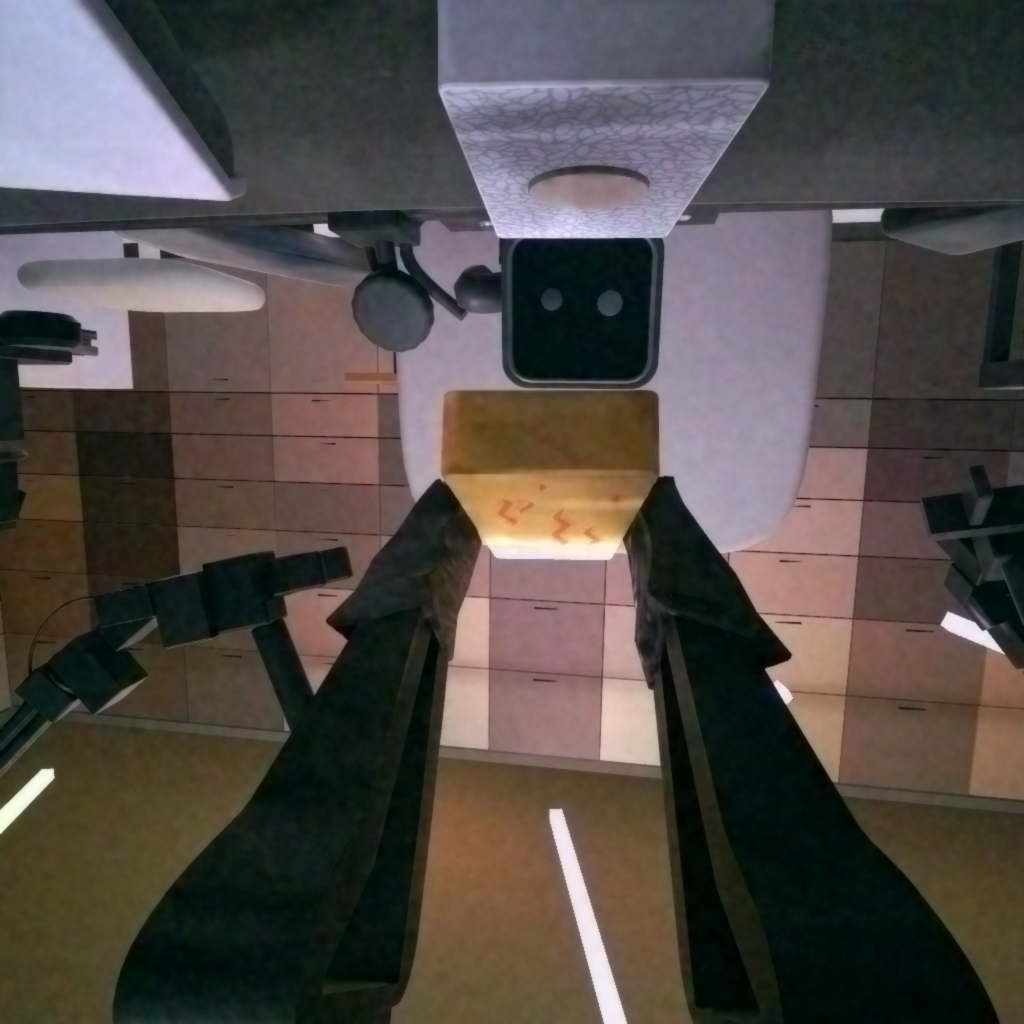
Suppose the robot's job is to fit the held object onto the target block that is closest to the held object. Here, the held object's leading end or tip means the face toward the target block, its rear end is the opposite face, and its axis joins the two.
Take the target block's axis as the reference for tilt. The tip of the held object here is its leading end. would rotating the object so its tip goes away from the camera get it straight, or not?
no
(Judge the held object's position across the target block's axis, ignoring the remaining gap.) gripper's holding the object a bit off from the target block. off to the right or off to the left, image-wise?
to the left
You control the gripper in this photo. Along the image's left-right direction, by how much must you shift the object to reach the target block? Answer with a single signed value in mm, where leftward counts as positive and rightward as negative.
-5 mm
